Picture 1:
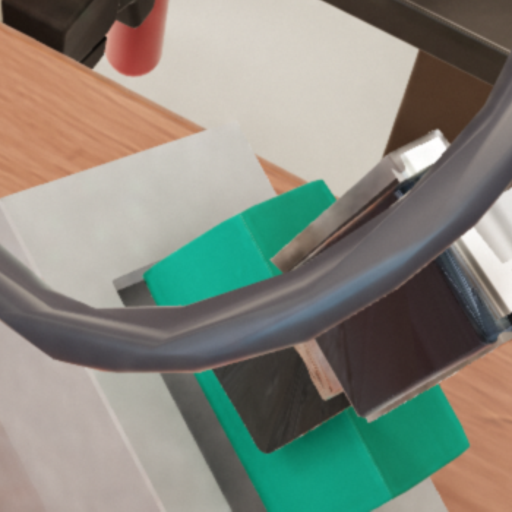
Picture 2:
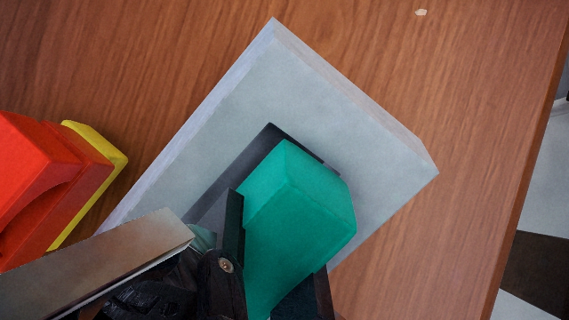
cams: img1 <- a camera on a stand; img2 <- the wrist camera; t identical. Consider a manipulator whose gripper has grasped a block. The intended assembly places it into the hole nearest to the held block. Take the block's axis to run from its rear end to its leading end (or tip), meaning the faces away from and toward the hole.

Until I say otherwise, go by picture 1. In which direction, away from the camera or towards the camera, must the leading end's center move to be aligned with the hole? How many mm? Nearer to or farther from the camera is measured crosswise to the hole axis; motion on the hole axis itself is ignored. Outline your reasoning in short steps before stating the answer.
Picture 1: leading end at (256, 387), hole at (238, 402)
Picture 2: leading end at (261, 217), hole at (247, 209)
Let g be the gap along the axis, d the offset away from picture 1's camera, and s the offset downward in picture 1
s ≈ -0.8 mm
In picture 1 it looks 4.4 mm out along the axis: 0.75 g + 0.66 d = 4.4
In picture 2 it looks 5.1 mm across the axis (right is positive): 0.83 d - 0.56 s = 5.1
Solving: g = 0.9 mm, d = 5.6 mm
Answer: towards, 5.6 mm
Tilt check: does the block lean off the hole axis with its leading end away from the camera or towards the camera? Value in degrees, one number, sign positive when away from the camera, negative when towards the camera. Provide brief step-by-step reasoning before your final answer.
If it were straight, the block would be seen about 49° from end-on
It's seen about 48° from end-on
Its rear end leans 49 - 48 = 1° towards the camera, so its leading end points away from the camera
Answer: 1
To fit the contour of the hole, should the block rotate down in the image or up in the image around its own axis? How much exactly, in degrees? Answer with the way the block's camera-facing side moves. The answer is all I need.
up, 1°
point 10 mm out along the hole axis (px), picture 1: (272, 382)
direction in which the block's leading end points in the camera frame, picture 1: [-0.67, 0.43, 0.60]
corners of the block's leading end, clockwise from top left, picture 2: (283, 135), (348, 182), (243, 288), (180, 250)
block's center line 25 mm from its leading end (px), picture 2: (260, 262)
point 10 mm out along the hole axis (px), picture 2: (246, 226)
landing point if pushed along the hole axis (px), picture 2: (261, 216)
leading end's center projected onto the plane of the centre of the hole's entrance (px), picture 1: (253, 389)
